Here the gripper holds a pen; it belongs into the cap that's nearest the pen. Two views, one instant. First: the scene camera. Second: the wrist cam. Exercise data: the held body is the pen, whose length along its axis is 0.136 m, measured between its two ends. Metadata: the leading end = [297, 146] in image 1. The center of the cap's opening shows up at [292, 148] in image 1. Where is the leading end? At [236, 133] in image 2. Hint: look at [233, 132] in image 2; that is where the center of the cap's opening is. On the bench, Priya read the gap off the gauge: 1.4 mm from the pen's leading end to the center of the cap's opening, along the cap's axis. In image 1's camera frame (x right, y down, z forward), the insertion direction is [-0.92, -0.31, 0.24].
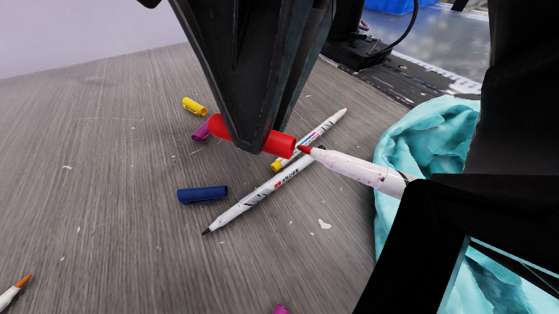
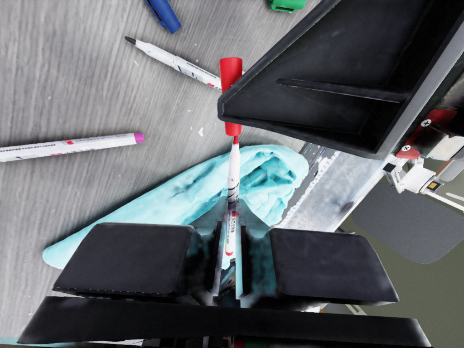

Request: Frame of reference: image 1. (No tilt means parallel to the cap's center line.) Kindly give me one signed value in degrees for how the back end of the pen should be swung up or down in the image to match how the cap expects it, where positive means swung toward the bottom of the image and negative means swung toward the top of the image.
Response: -4°
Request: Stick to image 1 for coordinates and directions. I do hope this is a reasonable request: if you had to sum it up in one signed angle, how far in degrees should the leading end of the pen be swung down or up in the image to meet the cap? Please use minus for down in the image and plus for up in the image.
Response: -4°
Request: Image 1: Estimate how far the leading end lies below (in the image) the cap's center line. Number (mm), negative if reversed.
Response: -1.7
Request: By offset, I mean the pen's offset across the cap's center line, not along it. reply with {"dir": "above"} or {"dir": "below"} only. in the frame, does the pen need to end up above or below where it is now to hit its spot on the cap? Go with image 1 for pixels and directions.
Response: {"dir": "below"}
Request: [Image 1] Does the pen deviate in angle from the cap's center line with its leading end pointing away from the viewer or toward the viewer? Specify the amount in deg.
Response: 8 deg away
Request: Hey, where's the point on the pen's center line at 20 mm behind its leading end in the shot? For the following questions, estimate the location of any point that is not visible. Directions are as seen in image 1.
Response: [340, 162]
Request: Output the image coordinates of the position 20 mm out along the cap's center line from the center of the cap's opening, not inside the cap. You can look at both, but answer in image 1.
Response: [337, 162]
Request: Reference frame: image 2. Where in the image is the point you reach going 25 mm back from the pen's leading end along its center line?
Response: [234, 165]
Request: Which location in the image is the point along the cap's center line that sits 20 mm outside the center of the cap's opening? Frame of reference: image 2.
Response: [234, 157]
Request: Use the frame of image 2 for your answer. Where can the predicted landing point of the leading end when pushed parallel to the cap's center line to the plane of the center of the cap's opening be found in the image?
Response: [236, 131]
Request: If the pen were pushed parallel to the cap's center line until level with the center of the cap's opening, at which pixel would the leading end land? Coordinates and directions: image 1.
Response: [294, 145]
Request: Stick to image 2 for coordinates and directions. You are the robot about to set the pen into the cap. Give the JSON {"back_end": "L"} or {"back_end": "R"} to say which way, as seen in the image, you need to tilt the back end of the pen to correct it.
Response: {"back_end": "R"}
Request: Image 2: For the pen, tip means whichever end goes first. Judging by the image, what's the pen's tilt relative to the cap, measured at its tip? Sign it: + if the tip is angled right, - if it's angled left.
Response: 5°
